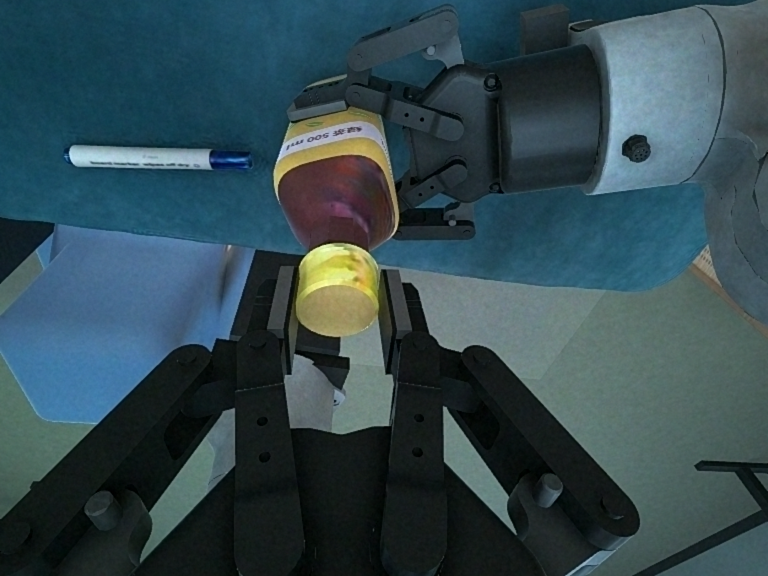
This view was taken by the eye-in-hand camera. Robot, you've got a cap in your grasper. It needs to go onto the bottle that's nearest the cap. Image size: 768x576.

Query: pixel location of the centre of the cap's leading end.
(338, 274)

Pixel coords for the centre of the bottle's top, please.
(338, 265)

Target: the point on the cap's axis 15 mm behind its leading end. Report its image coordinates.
(338, 298)

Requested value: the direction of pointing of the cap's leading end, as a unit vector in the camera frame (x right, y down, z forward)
[-0.08, -0.65, 0.75]

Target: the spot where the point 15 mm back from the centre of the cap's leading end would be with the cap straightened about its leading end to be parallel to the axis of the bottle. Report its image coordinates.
(338, 298)

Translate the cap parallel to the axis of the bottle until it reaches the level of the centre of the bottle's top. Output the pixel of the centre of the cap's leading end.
(339, 262)

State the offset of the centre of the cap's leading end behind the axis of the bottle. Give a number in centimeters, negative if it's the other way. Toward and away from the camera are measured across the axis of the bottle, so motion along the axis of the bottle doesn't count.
-0.16

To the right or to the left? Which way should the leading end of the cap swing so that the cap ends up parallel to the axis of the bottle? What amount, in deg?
1° right

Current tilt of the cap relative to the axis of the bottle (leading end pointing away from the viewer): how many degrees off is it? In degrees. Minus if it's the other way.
0

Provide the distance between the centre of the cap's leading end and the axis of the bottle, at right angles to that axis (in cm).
0.17
